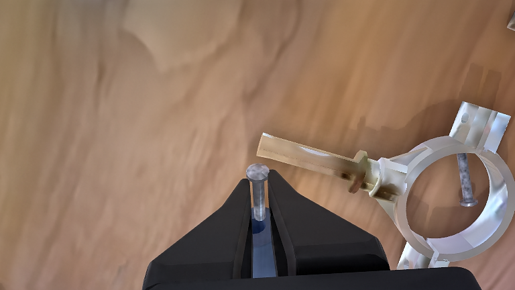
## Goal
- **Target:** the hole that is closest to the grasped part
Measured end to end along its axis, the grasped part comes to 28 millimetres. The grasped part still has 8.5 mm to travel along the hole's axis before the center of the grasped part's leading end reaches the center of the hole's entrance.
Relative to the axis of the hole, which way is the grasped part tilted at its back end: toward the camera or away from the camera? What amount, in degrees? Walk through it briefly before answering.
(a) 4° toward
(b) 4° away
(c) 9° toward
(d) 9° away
If it were straight, the grasped part would be seen about 46° from end-on
It's seen about 37° from end-on
Its back end leans 46 - 37 = 9° toward the camera, so its leading end points away from the camera
Answer: c

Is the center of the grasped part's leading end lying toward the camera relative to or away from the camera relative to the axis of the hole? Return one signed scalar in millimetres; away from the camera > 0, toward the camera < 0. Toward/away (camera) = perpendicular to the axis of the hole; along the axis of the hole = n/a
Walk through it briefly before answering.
Leading end at [259, 216], hole at [255, 225]
Gap along the axis ≈ 8.5 mm
Pushed straight in, it lands at [263, 231]
Its miss has a component of 6.9 px toward the camera
Scale that way ≈ 1.76 px/mm
Offset = 6.9 / 1.76 = 3.9 mm
Answer: -3.9

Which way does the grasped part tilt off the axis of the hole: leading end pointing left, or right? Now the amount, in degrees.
Left, 6°
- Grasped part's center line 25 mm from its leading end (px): [257, 174]
